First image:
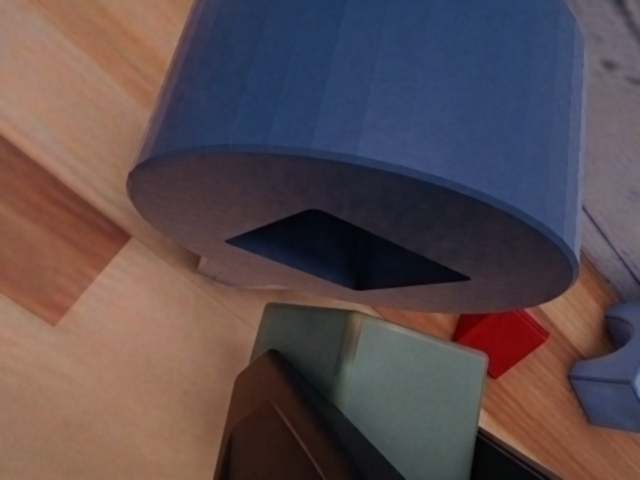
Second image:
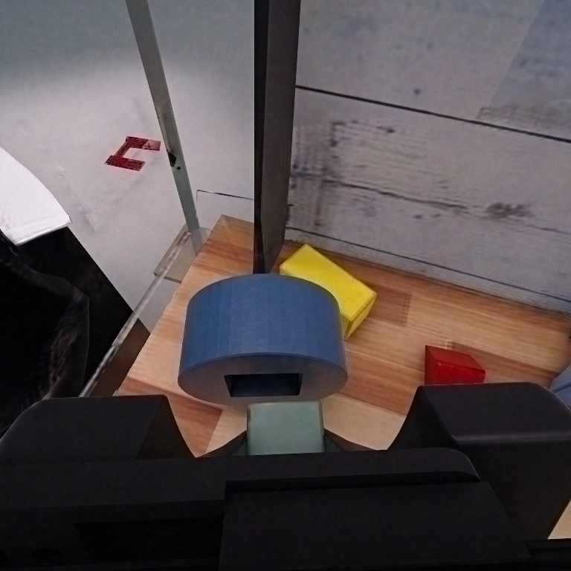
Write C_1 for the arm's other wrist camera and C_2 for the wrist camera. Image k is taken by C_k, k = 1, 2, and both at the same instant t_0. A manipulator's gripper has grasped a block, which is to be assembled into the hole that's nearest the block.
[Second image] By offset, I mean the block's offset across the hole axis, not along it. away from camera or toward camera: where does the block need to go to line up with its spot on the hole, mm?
away from camera, 1.9 mm
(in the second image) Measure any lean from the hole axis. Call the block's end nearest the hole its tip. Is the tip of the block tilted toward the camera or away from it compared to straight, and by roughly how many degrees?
Toward the camera, 5°
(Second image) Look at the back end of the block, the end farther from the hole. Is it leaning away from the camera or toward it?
Away
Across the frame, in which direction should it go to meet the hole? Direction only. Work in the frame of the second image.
left
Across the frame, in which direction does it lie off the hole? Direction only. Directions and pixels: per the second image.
right
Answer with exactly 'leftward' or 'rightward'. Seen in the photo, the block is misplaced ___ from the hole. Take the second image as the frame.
rightward
